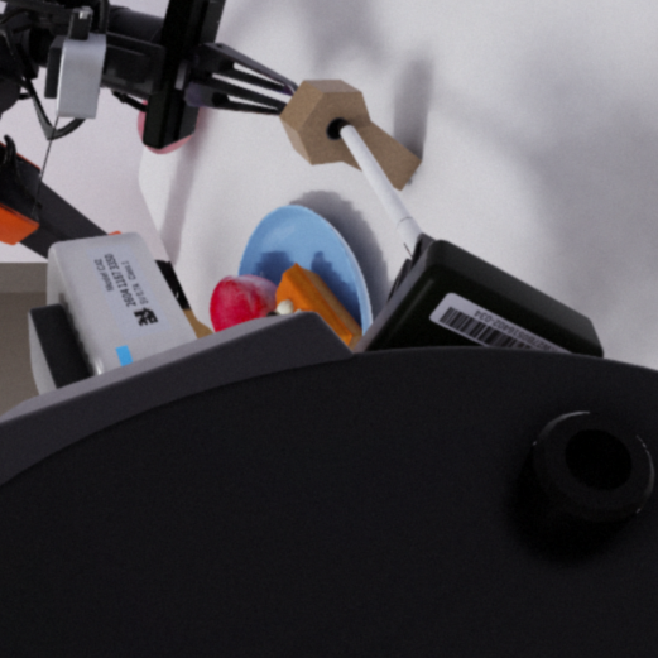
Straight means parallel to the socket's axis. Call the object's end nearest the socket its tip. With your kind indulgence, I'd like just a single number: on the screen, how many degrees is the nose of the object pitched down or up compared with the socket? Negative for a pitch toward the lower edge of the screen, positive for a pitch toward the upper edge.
+12°
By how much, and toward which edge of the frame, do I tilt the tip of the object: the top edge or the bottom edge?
12° toward the bottom edge
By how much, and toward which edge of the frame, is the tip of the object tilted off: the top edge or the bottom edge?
12° toward the top edge
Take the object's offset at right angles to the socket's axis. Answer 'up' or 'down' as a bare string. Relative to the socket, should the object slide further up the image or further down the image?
down
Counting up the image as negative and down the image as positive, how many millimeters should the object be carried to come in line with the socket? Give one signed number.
+4.3 mm
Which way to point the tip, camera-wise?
Toward the camera.
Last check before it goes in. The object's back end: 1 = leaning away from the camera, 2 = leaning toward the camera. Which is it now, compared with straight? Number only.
2
